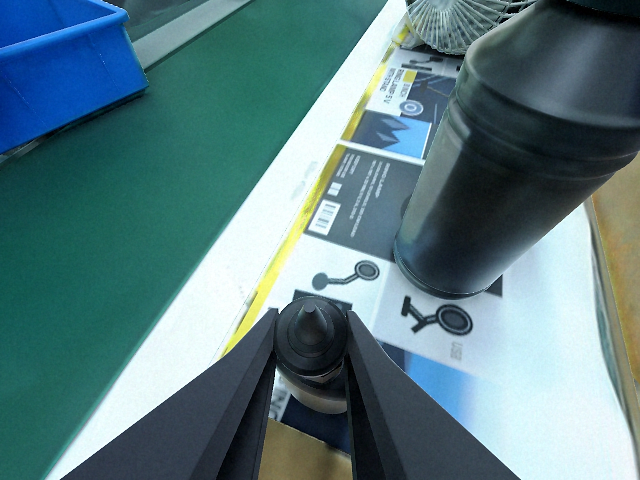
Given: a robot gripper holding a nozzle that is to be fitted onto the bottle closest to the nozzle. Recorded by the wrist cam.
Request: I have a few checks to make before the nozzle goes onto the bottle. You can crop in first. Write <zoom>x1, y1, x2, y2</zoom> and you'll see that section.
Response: <zoom>230, 230, 460, 460</zoom>
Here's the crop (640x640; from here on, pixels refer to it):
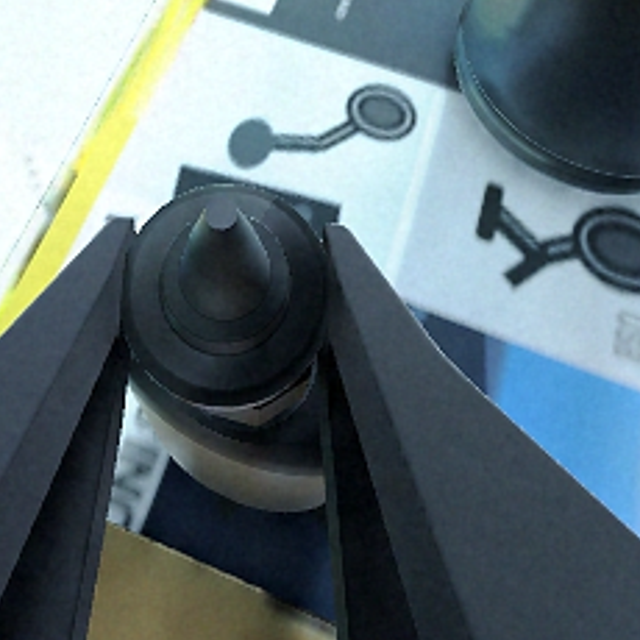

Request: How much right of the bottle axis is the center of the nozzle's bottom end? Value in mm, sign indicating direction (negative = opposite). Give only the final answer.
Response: -2.9

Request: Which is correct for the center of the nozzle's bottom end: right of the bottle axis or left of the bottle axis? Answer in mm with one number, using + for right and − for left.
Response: -2.9

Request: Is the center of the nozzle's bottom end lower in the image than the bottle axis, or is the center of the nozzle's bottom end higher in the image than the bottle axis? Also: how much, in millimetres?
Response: Higher, 1.9 mm

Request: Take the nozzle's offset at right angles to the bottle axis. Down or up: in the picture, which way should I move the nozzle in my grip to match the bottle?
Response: down

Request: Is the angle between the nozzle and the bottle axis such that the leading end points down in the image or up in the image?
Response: Up

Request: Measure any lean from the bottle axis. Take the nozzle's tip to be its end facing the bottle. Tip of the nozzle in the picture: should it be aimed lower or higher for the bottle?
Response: lower

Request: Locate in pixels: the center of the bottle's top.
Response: [248, 329]

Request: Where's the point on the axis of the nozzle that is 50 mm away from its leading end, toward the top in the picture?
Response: [221, 219]

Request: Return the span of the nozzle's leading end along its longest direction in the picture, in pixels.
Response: 200 px

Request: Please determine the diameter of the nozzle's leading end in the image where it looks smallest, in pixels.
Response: 189 px

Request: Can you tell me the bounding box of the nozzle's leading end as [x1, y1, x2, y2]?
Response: [131, 210, 321, 410]

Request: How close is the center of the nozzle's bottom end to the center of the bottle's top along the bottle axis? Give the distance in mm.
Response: Unclear from nearly end-on: probably 0 to 10 mm. A side view would help.

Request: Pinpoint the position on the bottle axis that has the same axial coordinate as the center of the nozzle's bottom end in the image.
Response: [248, 319]

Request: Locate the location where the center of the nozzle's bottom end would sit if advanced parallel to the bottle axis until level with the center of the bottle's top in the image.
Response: [227, 315]

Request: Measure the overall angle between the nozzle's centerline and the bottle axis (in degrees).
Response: 8°
